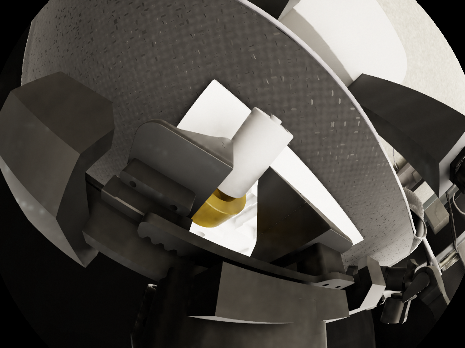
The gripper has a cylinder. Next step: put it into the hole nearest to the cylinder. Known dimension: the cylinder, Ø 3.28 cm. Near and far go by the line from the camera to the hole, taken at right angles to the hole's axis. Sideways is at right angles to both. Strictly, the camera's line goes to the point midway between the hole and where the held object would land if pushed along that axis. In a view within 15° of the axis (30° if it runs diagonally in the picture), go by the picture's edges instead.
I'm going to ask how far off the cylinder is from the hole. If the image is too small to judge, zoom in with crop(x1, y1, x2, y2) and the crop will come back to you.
crop(180, 80, 330, 230)
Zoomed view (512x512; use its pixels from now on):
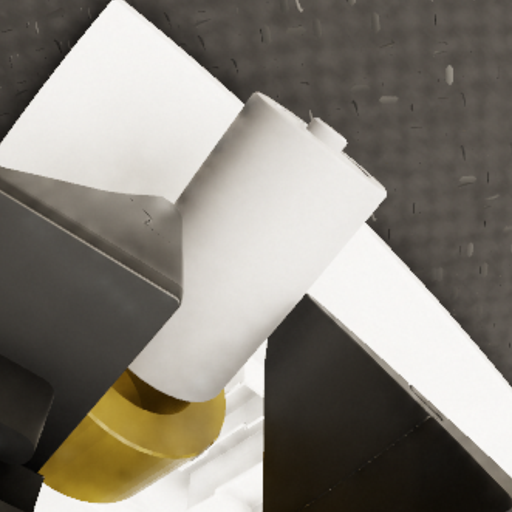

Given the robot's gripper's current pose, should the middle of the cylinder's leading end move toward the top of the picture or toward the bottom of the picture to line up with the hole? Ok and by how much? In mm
up, 2.9 mm

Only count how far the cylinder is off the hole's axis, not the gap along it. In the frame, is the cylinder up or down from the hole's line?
It's down from the line in the frame.

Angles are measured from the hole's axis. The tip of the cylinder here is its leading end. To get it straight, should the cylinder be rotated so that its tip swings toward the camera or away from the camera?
Away from the camera

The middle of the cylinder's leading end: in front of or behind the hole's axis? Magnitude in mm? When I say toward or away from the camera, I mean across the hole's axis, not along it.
0.0 mm

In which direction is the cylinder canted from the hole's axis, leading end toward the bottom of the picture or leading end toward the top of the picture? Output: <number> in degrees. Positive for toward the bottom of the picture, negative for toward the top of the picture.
11

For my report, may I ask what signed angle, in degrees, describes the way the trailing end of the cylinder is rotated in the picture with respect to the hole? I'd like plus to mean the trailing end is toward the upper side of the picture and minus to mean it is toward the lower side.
+11°

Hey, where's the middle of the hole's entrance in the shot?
(141, 349)

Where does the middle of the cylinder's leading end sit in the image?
(160, 350)

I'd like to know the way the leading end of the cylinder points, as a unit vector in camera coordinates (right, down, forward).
[-0.55, 0.72, 0.42]

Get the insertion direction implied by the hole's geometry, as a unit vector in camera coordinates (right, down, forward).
[-0.65, 0.56, 0.51]

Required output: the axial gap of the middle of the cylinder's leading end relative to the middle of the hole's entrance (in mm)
4.0 mm

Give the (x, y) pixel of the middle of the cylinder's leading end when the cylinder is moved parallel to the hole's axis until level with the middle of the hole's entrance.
(149, 359)

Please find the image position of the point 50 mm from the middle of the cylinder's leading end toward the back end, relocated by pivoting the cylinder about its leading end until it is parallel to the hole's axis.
(328, 208)
